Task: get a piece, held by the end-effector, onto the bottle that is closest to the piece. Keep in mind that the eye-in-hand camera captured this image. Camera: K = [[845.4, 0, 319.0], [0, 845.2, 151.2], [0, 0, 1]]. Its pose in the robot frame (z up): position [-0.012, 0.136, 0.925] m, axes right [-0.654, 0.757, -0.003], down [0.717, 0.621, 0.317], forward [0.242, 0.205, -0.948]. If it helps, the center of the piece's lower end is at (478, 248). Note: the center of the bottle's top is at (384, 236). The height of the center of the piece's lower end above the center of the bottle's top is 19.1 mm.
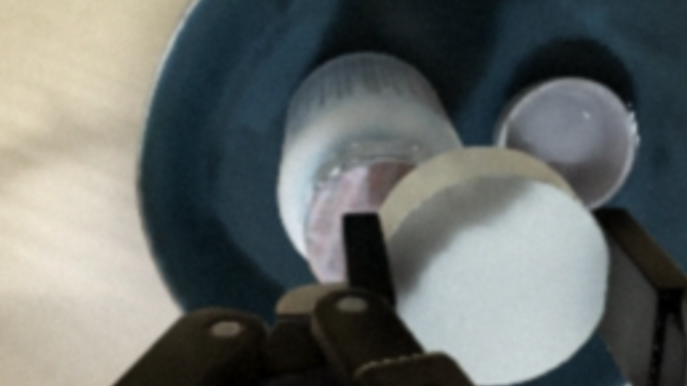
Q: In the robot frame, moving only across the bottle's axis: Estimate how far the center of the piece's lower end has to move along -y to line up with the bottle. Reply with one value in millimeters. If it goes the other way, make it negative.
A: +9
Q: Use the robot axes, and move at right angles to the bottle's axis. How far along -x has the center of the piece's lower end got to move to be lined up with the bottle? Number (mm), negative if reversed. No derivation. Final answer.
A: -16
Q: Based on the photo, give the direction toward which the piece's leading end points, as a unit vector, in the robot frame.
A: [0.02, 0.01, -1.00]
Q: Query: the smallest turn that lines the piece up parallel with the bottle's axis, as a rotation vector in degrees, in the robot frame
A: [-1, 1, 0]
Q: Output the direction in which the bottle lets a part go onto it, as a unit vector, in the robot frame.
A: [0.00, 0.00, -1.00]
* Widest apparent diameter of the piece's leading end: 218 px
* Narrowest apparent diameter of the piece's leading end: 196 px
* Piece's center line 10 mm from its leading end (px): (487, 269)
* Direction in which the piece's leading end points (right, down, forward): [0.00, -0.30, 0.95]
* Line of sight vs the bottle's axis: 25°
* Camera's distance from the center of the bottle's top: 19.4 cm
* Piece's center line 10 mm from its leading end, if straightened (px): (487, 270)
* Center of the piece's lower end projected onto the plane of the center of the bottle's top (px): (463, 212)
